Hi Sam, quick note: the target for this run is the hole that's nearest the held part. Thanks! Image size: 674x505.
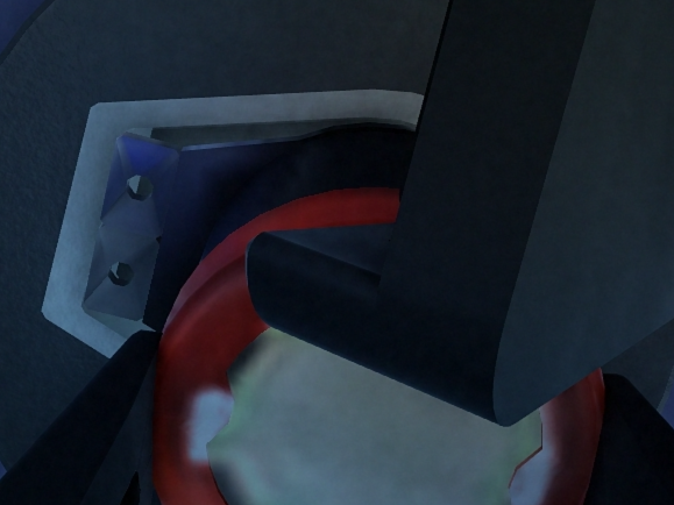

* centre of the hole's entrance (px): [317, 278]
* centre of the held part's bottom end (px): [321, 274]
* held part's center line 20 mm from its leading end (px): [315, 343]
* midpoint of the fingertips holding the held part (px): [375, 388]

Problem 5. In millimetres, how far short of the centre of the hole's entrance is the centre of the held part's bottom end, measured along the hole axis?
Can't tell exactly when looking along the axis: probably 6 to 22 mm. A look from the side would settle it.
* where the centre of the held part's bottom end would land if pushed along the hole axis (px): [322, 261]

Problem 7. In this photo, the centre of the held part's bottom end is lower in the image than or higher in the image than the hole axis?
higher

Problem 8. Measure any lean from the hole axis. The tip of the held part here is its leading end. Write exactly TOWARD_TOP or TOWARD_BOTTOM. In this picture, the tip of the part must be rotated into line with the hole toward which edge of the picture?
TOWARD_BOTTOM

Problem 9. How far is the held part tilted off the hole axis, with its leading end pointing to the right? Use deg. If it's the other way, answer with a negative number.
1

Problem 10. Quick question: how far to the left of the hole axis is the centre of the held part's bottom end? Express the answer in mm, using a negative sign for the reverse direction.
-0.8

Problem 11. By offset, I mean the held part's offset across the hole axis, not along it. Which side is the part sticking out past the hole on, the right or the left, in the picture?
right
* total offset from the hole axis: 2.9 mm
